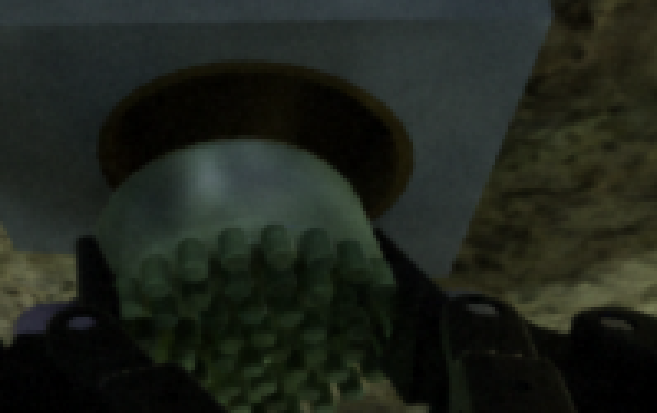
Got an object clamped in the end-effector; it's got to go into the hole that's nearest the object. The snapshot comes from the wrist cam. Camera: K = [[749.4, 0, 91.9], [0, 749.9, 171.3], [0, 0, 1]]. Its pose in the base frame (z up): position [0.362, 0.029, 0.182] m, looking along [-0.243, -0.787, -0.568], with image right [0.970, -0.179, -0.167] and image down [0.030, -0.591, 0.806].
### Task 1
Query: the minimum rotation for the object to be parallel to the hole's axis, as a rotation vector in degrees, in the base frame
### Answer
[10, -13, 0]
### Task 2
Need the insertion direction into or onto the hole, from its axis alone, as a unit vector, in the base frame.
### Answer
[0.00, 0.00, -1.00]
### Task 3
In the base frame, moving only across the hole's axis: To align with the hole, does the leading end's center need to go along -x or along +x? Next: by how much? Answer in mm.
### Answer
6 mm +x
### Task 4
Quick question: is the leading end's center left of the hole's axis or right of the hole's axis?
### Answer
Left
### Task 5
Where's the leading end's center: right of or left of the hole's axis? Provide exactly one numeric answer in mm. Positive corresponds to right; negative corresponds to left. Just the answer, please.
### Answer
-5
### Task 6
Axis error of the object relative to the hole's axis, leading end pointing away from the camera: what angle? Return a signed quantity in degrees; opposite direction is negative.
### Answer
11
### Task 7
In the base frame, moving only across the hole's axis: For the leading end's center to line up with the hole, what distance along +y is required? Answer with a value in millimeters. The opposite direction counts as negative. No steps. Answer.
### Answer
14
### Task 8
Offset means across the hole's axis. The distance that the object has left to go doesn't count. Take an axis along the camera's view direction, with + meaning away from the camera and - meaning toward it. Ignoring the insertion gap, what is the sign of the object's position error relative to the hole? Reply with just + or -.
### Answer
+
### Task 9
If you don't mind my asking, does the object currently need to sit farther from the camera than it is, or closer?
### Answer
closer
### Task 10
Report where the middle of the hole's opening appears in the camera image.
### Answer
[247, 169]
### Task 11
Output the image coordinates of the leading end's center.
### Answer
[222, 230]
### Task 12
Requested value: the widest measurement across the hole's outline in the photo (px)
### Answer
290
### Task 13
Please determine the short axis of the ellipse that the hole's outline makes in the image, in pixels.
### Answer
170
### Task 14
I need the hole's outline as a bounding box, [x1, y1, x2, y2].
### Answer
[109, 71, 399, 242]
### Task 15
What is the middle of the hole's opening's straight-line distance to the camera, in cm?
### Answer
16.9 cm
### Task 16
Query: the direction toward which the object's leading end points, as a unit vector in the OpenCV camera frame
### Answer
[-0.03, -0.67, 0.74]
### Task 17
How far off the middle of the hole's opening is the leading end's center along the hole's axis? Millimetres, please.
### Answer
8 mm
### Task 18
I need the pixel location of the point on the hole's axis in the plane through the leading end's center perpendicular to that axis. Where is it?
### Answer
[246, 197]
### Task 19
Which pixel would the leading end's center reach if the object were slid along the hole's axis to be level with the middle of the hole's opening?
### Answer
[224, 203]
